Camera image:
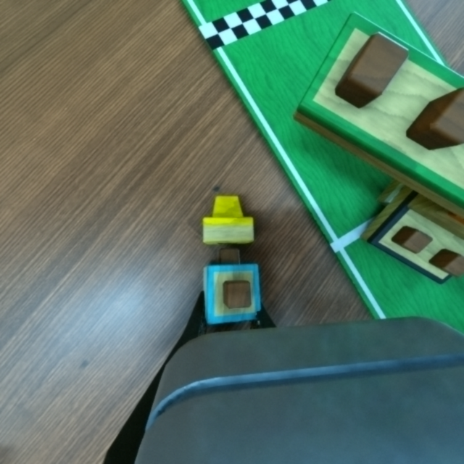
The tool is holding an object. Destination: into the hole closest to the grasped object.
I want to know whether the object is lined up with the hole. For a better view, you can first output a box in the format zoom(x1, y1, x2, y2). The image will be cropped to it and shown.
zoom(190, 190, 310, 310)
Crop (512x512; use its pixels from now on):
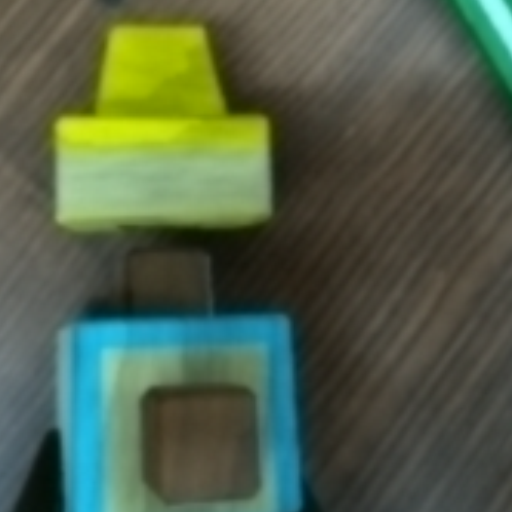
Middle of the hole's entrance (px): [159, 226]
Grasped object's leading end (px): [160, 250]
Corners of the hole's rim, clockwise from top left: [116, 225], [207, 224], [197, 226], [117, 228]
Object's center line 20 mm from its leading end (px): [164, 376]
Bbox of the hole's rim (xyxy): [116, 224, 207, 228]
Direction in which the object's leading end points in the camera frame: [-0.03, -0.98, 0.21]
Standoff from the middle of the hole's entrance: 4 mm
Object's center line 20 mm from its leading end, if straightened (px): [163, 375]
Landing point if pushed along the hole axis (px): [160, 226]

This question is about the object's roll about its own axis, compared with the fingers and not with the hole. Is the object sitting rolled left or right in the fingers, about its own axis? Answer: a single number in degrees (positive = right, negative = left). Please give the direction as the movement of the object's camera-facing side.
9

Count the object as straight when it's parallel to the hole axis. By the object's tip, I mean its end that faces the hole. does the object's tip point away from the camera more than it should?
yes

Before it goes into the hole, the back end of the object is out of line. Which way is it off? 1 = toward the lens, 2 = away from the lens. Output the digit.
1
